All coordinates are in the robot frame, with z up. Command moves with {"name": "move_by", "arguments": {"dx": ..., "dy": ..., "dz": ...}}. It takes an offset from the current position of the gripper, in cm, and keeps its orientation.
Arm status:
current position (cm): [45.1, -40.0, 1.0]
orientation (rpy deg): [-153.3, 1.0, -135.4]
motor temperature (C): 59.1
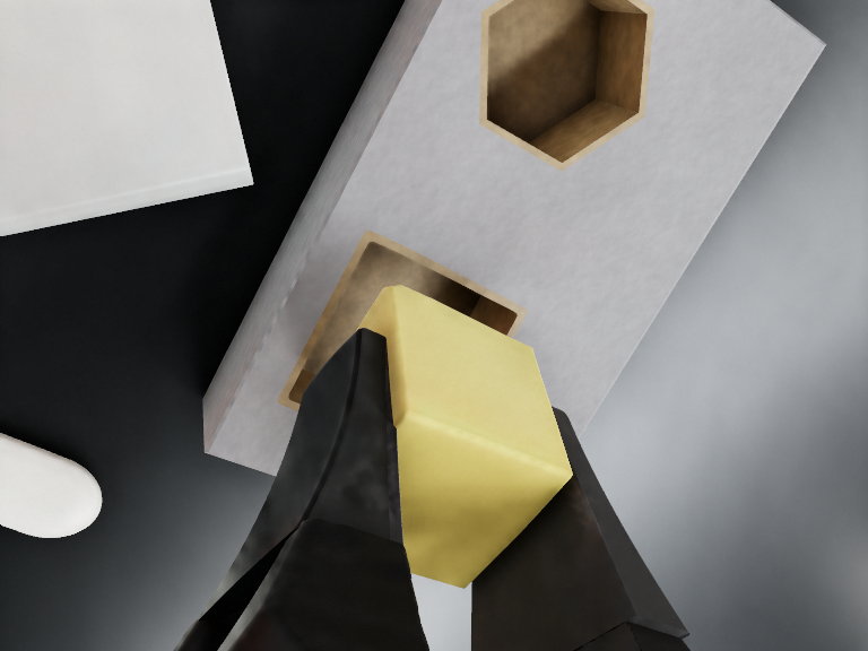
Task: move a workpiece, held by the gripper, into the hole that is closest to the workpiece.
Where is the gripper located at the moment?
[45.1, -40.0, 1.0]

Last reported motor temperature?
59.1 C

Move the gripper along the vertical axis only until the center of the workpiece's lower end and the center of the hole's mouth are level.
{"name": "move_by", "arguments": {"dx": 0.0, "dy": 0.0, "dz": -1.2}}

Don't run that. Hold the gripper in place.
{"name": "move_by", "arguments": {"dx": 0.0, "dy": 0.0, "dz": 0.0}}
